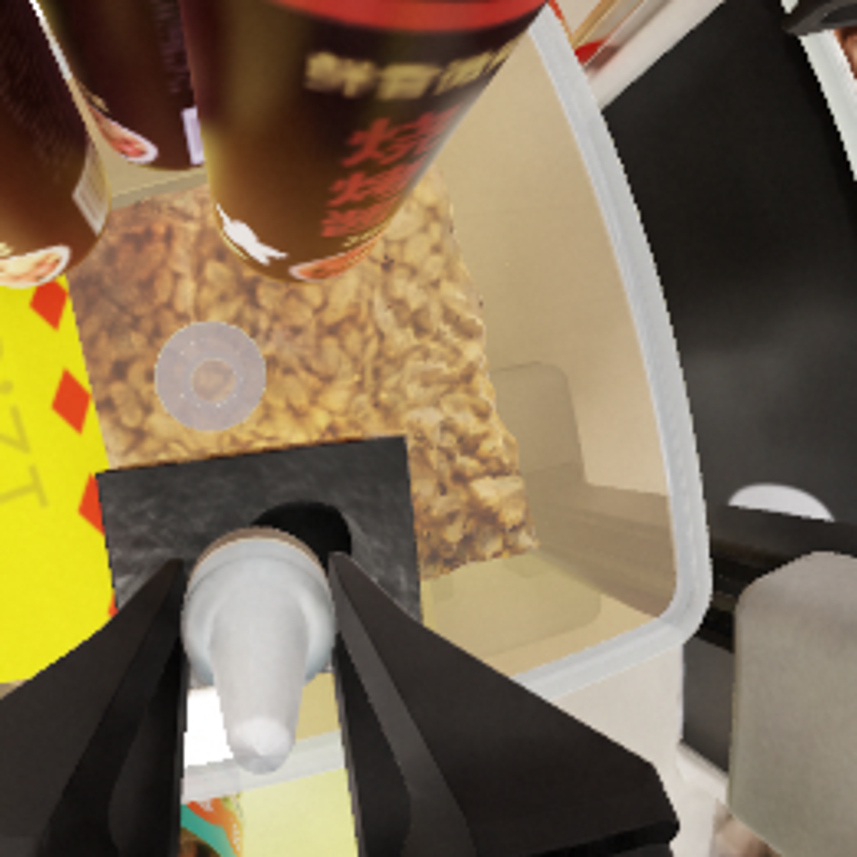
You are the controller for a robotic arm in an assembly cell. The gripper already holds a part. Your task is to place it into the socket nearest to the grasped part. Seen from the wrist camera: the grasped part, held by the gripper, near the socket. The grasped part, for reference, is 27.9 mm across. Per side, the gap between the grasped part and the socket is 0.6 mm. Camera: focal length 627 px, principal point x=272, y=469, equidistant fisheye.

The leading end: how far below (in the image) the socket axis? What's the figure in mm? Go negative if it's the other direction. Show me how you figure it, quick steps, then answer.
Leading end at x=257, y=594, socket at x=303, y=571
Gap along the axis ≈ 3.2 mm
Pushed straight in, it lands at x=257, y=590
Its miss has a component of 18.6 px toward the bottom of the picture
Scale that way ≈ 4.74 px/mm
Offset = 18.6 / 4.74 = 3.9 mm
Final answer: 3.9
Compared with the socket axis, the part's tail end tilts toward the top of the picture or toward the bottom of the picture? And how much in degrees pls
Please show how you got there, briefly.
Leading end at x=257, y=594
50 mm back along its center line: x=262, y=718
If it were straight, that would be at x=263, y=693
The difference has a component of 26.1 px toward the bottom of the picture
At about 7.19 px/mm, that's 26.1 / 7.19 = 3.6 mm
Its tail end leans asin(3.6 / 50) = 4° that way, so its leading end points toward the top of the picture
Final answer: 4° down
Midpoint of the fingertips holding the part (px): x=257, y=581
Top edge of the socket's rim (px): x=303, y=500
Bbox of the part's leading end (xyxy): [188, 526, 327, 657]
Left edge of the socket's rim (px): x=231, y=571
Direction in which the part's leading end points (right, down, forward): [-0.03, -0.12, 0.99]
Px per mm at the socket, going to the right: 4.9
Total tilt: 4°
